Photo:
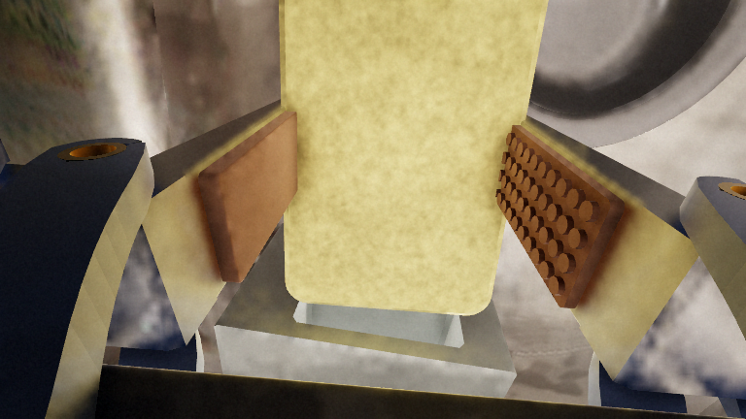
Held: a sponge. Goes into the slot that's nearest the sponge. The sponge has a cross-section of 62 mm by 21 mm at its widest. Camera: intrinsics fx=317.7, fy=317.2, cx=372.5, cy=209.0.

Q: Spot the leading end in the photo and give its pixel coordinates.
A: [385, 294]

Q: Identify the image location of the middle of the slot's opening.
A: [379, 310]

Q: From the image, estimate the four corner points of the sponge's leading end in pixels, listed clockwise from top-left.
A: [308, 273], [464, 285], [480, 319], [292, 304]

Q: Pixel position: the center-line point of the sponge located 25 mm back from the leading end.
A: [391, 223]

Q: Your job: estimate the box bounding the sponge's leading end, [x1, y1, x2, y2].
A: [292, 273, 480, 319]

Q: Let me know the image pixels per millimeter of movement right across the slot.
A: 2.5

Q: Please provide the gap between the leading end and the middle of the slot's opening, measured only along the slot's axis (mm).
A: 20.5

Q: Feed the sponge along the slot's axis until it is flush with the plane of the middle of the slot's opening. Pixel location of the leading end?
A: [378, 335]

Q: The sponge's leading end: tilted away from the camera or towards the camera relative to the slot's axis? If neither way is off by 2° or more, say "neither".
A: towards

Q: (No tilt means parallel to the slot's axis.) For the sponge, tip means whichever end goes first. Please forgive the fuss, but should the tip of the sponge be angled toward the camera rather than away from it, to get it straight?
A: No

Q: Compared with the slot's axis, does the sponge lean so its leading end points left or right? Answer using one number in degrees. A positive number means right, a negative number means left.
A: 5

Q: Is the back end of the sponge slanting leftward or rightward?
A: It slants leftward.

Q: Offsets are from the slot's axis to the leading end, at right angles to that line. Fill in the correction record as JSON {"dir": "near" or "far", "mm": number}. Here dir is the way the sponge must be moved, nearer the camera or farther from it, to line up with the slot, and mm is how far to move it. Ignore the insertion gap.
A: {"dir": "far", "mm": 11.8}

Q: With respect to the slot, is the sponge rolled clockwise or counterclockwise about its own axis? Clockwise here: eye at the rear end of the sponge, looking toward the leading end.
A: counterclockwise

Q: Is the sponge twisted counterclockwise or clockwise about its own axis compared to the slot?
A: counterclockwise
